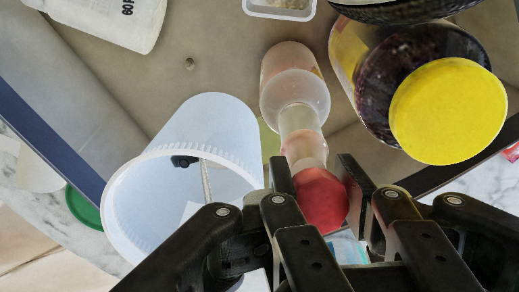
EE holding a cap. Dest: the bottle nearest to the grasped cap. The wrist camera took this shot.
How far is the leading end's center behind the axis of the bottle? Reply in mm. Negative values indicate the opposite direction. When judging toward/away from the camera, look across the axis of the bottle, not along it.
-5.3

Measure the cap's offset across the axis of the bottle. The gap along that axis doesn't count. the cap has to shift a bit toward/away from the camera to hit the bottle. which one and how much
away, 5.3 mm

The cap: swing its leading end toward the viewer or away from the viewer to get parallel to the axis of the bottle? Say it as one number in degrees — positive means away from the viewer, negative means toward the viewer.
-13
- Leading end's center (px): [312, 194]
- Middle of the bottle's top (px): [308, 172]
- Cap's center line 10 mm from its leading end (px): [317, 203]
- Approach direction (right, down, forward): [0.01, -0.48, 0.88]
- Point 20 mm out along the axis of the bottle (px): [312, 196]
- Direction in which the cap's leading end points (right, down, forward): [-0.07, -0.24, 0.97]
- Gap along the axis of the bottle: 25.2 mm
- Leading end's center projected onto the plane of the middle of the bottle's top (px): [307, 163]
